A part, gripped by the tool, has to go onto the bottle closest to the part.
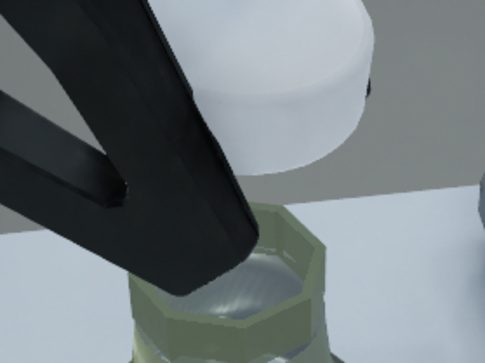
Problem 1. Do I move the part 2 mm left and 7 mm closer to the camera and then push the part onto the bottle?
Not yet. Swing the part's upper end 5° left and 3° farther from the camera, pivoting on its leading end. Then make that move, and slide it straight on.

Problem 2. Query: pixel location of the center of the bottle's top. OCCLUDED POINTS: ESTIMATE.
[227, 259]

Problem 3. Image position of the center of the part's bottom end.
[236, 97]

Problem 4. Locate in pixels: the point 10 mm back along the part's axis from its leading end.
[242, 30]

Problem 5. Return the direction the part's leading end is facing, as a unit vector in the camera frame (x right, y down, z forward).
[-0.03, 0.65, 0.76]

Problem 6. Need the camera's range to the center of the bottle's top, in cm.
20.9 cm

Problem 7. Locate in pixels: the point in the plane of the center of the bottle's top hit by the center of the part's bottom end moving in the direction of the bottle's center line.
[241, 222]

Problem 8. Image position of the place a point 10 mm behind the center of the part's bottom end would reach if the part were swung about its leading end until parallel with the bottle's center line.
[234, 27]
